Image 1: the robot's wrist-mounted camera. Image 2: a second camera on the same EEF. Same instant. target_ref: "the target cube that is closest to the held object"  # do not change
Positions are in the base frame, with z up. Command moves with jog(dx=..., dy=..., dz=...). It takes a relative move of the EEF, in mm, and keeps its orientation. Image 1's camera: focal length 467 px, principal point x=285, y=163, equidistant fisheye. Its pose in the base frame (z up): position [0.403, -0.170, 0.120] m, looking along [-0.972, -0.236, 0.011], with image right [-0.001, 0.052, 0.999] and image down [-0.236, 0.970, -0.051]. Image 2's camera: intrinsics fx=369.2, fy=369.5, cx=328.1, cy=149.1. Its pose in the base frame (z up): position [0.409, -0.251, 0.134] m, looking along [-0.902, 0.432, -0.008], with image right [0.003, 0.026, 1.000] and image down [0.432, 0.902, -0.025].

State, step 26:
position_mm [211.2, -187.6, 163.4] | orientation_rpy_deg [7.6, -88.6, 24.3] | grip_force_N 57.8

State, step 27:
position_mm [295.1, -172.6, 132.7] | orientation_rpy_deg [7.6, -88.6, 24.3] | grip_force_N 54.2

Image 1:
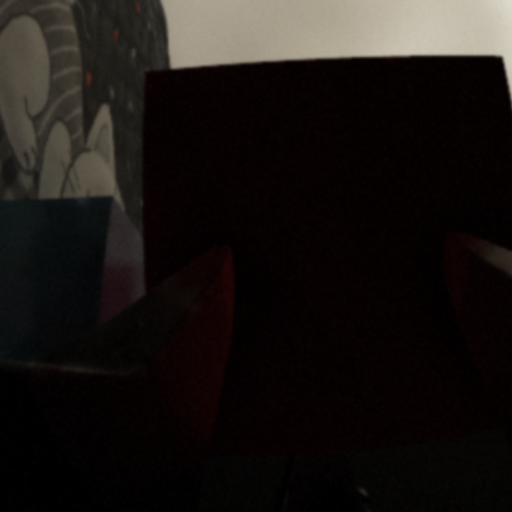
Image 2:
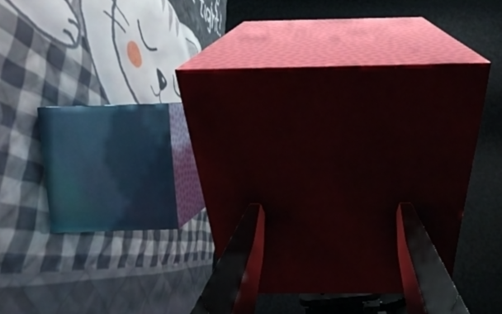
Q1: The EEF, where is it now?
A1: [295.1, -172.6, 132.7]

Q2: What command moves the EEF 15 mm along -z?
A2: jog(dx=0.0, dy=0.0, dz=-15.0)

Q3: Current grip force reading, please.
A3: 54.2 N
